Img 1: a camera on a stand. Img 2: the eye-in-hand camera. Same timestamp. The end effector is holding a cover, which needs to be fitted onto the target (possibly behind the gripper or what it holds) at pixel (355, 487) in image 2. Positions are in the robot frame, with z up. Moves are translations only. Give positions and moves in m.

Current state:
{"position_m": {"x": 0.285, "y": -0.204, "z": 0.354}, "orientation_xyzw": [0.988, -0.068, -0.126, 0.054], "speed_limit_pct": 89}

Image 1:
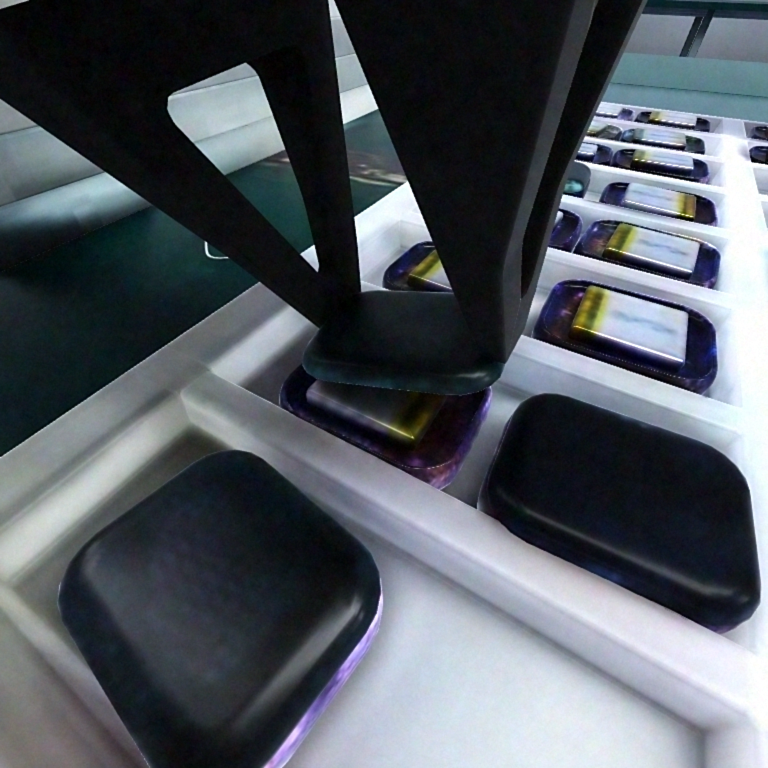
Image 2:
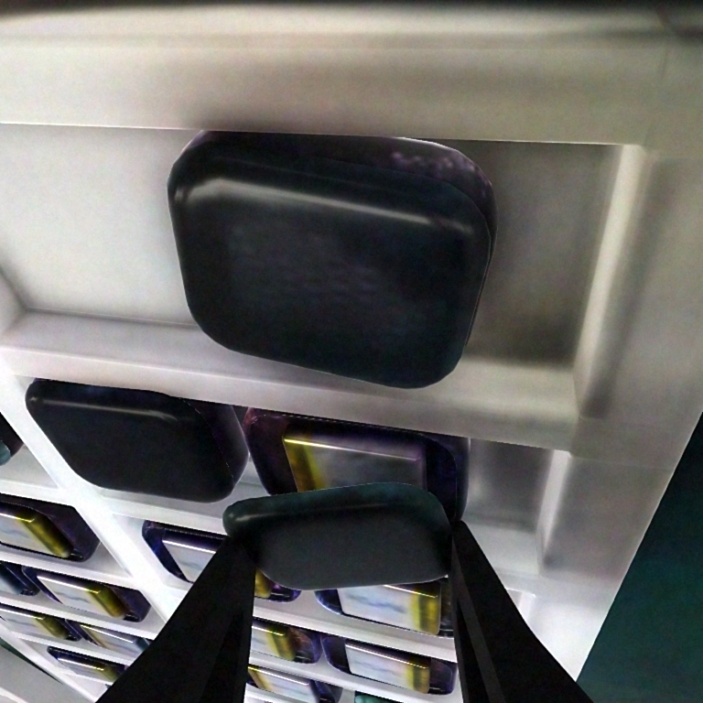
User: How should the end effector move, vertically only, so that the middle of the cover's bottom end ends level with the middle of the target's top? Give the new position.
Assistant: {"x": 0.285, "y": -0.204, "z": 0.347}
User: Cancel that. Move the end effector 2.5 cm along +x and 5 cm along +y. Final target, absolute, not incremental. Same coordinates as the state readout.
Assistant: {"x": 0.310, "y": -0.154, "z": 0.354}
